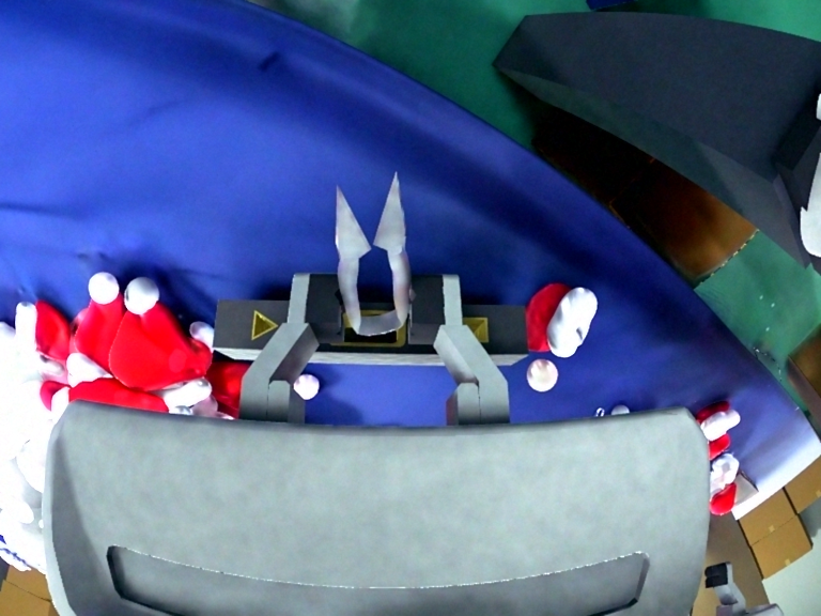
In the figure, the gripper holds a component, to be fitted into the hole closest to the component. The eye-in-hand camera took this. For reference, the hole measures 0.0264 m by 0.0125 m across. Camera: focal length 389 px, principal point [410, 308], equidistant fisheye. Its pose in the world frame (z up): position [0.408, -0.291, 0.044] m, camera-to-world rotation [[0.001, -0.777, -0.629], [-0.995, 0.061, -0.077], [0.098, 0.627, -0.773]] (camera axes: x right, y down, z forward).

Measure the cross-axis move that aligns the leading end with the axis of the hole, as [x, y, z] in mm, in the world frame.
[-0.2, 5.2, 0.4]

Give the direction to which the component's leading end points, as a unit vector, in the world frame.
[-0.84, 0.00, -0.55]

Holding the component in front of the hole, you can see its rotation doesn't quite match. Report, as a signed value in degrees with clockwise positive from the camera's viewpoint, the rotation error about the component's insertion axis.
-11 degrees

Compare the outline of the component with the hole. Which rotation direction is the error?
Counterclockwise

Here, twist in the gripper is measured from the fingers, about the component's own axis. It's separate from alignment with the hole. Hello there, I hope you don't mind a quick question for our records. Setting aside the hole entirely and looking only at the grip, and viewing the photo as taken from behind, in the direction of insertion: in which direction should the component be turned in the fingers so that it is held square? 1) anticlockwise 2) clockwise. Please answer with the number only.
2

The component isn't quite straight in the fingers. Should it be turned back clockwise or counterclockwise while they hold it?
It should be turned back clockwise, 11 degrees.

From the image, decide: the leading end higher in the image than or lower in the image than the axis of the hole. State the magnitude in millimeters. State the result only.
0.9 mm higher

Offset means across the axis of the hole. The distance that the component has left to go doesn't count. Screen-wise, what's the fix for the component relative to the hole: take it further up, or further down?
Take it further down on the screen.

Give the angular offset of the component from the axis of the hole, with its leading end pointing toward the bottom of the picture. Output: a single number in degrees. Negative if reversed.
1

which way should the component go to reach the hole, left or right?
left

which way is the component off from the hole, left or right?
right

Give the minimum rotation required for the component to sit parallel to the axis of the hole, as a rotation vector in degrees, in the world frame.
[0, -1, 0]
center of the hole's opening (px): [366, 328]
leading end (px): [378, 325]
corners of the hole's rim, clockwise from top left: [336, 313], [398, 314], [397, 343], [334, 341]
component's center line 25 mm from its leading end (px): [377, 306]
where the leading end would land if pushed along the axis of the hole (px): [379, 326]
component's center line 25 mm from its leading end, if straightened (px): [377, 306]
